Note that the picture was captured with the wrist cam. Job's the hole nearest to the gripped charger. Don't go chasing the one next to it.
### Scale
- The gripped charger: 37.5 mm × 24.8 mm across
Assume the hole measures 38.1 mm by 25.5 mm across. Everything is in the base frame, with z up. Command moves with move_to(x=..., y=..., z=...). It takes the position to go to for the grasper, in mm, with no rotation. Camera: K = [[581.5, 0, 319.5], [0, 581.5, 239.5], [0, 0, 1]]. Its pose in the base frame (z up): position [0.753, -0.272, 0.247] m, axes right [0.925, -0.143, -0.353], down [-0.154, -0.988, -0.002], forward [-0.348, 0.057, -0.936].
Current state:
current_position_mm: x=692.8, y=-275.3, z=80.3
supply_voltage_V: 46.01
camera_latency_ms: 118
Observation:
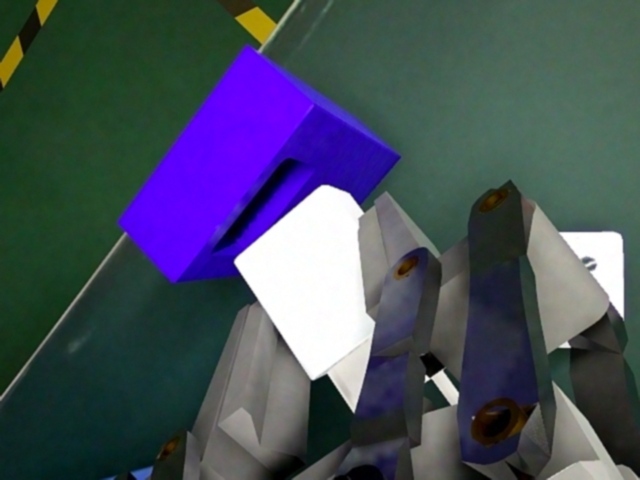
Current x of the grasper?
692.8 mm

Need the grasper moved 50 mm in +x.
move_to(x=742.8, y=-275.3, z=80.3)

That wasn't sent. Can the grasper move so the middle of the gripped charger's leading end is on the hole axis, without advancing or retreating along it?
move_to(x=691.6, y=-276.3, z=83.4)
